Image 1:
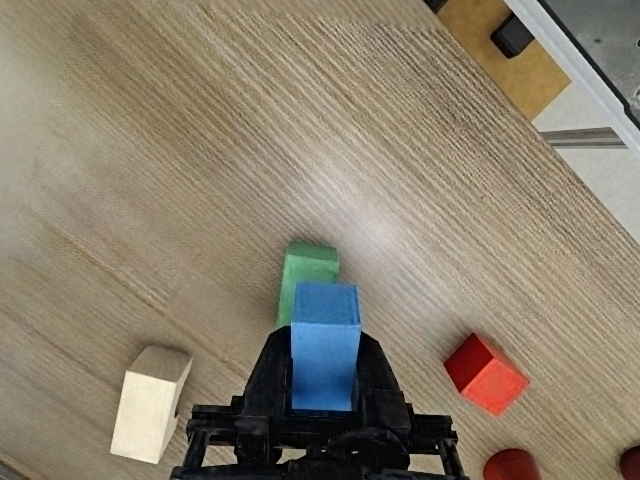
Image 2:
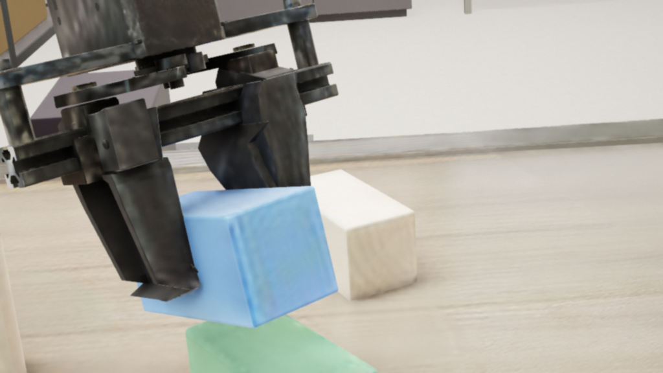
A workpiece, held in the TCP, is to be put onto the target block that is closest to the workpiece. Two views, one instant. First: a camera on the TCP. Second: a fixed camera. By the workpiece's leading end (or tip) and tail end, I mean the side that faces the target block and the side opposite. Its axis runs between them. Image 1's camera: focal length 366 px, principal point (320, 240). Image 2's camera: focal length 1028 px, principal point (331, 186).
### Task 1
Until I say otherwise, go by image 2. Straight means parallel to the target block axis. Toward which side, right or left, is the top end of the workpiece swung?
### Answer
left
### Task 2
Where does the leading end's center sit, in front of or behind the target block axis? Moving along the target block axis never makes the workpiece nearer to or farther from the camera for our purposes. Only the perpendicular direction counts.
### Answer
in front
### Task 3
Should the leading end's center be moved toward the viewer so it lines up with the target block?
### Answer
no
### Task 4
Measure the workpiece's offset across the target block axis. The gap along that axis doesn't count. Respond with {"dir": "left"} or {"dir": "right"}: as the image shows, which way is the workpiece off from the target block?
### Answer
{"dir": "left"}
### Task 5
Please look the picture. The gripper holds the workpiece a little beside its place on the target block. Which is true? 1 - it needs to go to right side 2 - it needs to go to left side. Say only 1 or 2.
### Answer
1
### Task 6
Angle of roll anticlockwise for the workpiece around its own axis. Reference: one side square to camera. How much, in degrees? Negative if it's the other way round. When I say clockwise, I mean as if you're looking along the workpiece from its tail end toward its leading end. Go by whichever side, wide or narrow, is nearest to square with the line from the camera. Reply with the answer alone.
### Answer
30
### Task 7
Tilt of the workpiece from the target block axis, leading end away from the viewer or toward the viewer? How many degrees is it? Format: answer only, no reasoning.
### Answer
toward, 12°
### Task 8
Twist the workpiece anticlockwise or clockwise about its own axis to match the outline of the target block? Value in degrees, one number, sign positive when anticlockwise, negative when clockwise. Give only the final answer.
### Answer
-5
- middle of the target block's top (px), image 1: (305, 308)
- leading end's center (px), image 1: (322, 329)
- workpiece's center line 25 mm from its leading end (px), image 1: (322, 369)
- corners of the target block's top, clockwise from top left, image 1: (285, 253), (340, 261), (324, 358), (272, 352)
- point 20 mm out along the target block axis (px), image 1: (304, 325)
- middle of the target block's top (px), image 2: (276, 347)
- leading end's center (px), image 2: (236, 302)
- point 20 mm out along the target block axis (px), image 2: (270, 283)
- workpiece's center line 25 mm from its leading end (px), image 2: (214, 215)
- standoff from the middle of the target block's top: 16.4 mm
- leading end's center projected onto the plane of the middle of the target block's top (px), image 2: (241, 354)
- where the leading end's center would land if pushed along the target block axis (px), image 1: (322, 315)
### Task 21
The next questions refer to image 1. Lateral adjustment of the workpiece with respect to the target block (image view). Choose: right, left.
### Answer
Left
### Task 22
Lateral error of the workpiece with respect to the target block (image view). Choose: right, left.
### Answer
Right
